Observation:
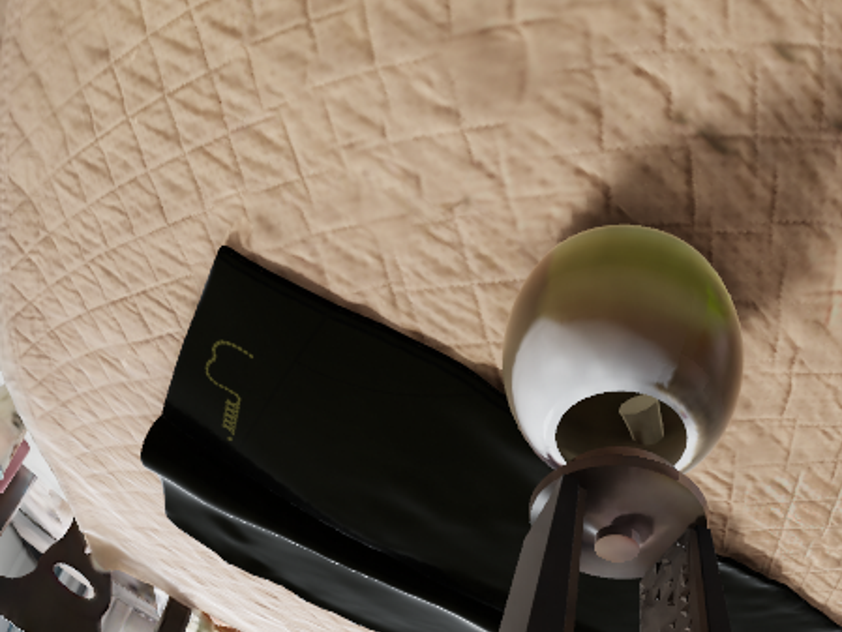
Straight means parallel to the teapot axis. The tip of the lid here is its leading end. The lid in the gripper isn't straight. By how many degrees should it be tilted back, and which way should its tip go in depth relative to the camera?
5°, tip toward the camera
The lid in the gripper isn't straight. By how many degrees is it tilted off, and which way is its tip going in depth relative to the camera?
5°, tip away from the camera
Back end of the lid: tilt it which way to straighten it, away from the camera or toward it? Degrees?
Away from the camera, 5°
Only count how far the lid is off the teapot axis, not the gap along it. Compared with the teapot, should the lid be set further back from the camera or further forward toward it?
Further back
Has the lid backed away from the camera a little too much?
No
